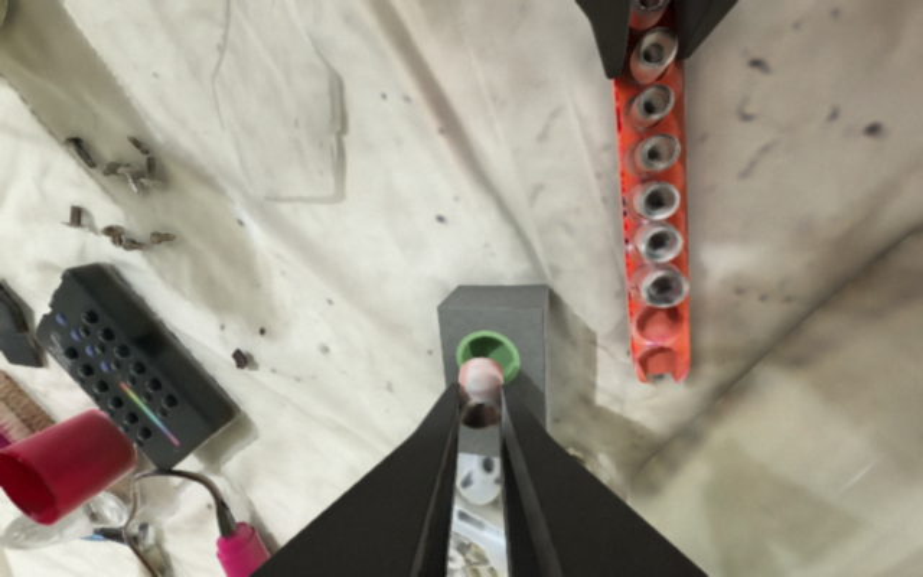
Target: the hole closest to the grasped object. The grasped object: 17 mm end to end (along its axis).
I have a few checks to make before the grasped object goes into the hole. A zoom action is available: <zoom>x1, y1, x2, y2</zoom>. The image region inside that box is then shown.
<zoom>420, 290, 570, 440</zoom>
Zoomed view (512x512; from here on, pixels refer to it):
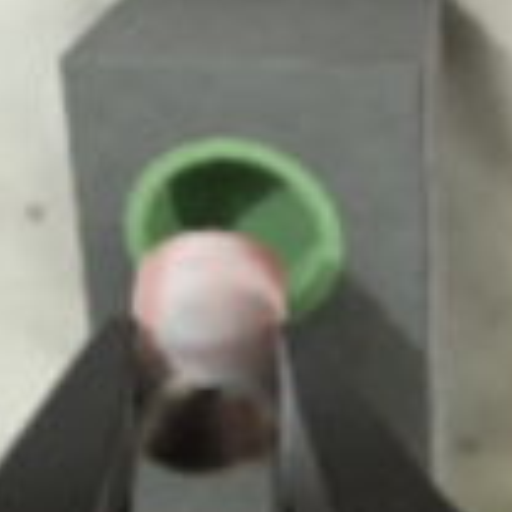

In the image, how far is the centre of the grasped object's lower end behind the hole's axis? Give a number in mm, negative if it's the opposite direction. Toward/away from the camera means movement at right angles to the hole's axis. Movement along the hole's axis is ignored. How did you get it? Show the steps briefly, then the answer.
Leading end at [210, 283], hole at [231, 237]
Gap along the axis ≈ 9.7 mm
Pushed straight in, it lands at [231, 235]
Its miss has a component of 1.9 px toward the viewer
Scale that way ≈ 8.54 px/mm
Offset = 1.9 / 8.54 = 0.2 mm
=> -0.2

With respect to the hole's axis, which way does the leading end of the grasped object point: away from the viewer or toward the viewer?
Toward

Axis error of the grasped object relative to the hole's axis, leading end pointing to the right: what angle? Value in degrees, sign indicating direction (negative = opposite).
-17

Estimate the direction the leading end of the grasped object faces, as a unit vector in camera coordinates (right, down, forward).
[0.05, -0.54, 0.84]

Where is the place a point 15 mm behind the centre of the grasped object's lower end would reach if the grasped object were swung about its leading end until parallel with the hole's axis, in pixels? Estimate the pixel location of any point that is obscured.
[170, 374]
